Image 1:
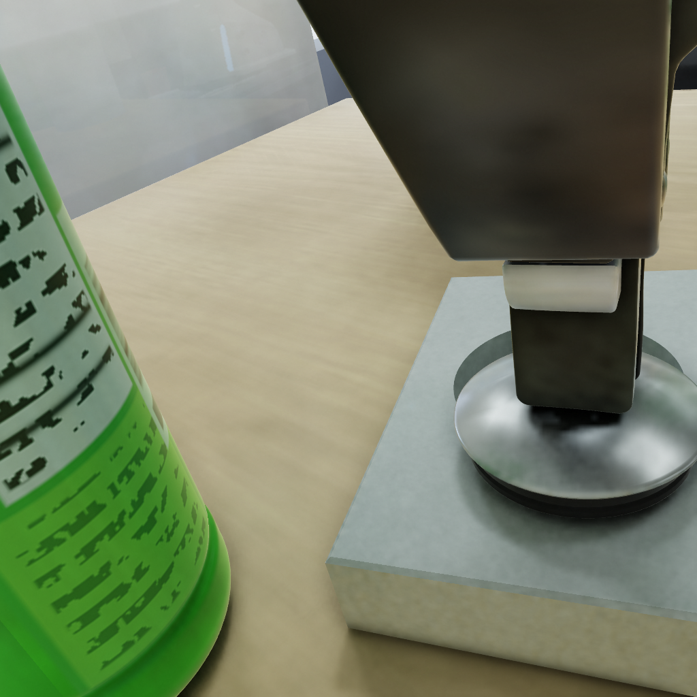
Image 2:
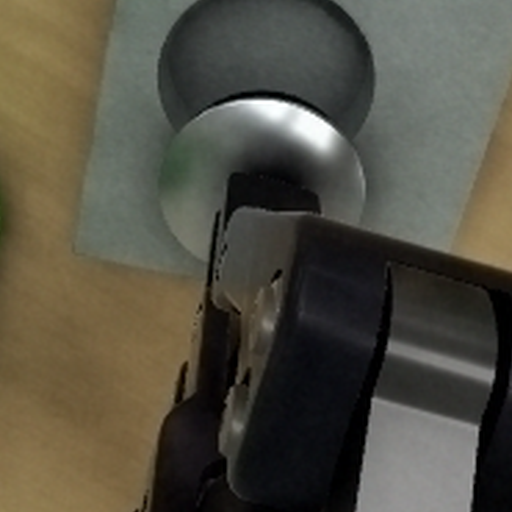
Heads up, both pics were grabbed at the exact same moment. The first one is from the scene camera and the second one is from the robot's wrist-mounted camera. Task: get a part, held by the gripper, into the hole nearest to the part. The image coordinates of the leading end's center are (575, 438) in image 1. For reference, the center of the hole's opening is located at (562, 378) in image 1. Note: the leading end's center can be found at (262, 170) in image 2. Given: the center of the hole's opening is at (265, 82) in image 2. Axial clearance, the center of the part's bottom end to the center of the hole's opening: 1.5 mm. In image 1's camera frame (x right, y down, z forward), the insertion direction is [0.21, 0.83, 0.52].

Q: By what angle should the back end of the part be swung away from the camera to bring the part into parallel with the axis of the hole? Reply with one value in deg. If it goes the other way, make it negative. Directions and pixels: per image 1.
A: -1
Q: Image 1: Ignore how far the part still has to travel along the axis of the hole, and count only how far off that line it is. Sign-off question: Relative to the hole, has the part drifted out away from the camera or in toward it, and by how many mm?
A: In toward the camera, 24 mm
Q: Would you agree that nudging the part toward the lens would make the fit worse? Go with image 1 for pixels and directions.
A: Yes
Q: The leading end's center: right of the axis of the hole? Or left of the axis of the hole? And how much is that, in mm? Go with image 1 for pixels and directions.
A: 2 mm right
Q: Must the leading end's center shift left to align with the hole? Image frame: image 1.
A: yes
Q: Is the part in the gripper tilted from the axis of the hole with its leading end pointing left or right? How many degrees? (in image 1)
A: 1 degree left
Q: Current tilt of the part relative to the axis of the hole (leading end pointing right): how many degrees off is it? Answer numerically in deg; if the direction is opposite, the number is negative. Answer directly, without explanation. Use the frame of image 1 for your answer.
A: -1
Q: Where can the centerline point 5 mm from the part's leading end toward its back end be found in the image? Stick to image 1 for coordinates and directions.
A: (575, 420)
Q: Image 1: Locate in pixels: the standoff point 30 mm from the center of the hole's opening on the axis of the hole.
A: (557, 271)
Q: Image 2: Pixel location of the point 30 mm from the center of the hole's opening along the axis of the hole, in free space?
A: (261, 153)
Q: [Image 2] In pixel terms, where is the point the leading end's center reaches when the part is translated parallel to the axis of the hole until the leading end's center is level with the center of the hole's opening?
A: (262, 167)
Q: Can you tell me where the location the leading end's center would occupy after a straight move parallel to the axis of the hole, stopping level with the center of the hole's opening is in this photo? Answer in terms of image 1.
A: (575, 443)
